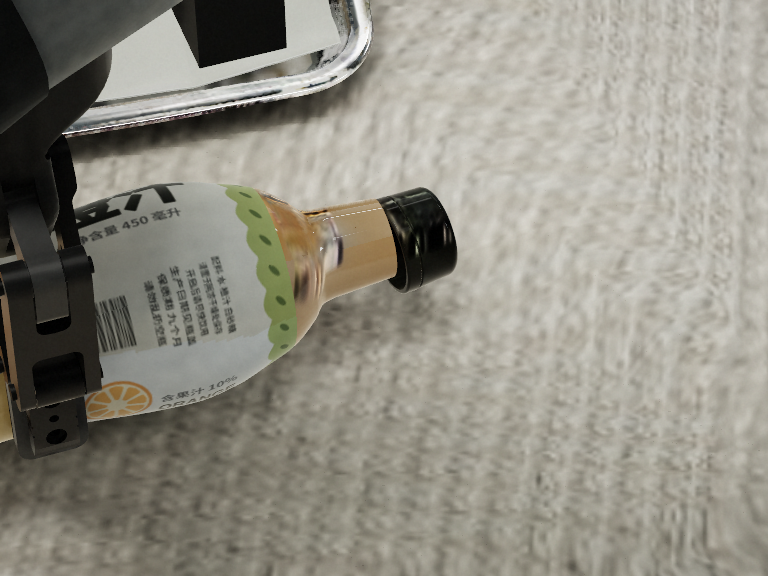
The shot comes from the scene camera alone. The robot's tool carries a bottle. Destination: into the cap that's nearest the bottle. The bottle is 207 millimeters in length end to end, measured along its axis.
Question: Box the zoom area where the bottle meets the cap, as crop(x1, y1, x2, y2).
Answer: crop(0, 60, 450, 510)
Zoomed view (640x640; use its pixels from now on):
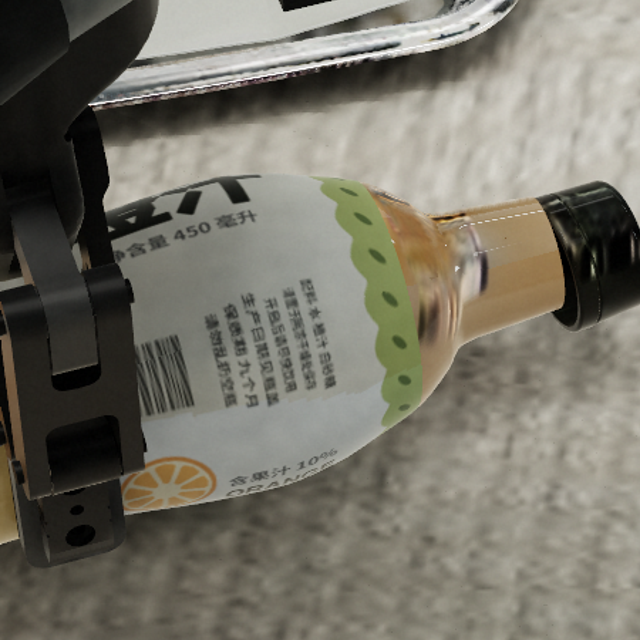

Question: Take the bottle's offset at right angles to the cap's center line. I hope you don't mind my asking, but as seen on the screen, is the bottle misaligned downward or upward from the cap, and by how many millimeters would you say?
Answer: Upward, 3.5 mm

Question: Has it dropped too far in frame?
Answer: No

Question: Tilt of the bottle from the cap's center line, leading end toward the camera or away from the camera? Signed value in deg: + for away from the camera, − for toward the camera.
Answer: -3.3

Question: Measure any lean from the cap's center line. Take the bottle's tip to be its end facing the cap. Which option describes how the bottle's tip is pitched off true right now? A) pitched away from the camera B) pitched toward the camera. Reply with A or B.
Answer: B

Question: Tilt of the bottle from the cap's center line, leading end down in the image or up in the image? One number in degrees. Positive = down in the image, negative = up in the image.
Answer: +4.5

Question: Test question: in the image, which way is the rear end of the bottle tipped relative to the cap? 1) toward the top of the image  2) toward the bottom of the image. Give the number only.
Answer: 1

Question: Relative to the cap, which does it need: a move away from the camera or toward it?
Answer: away
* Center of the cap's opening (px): (550, 267)
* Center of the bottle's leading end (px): (544, 252)
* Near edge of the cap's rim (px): (568, 260)
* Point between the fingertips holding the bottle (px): (33, 433)
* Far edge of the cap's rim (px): (532, 273)
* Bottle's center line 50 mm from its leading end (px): (333, 309)
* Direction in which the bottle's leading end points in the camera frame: [0.94, -0.26, 0.24]
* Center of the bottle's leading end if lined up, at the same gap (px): (542, 269)
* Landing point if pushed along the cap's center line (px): (552, 249)
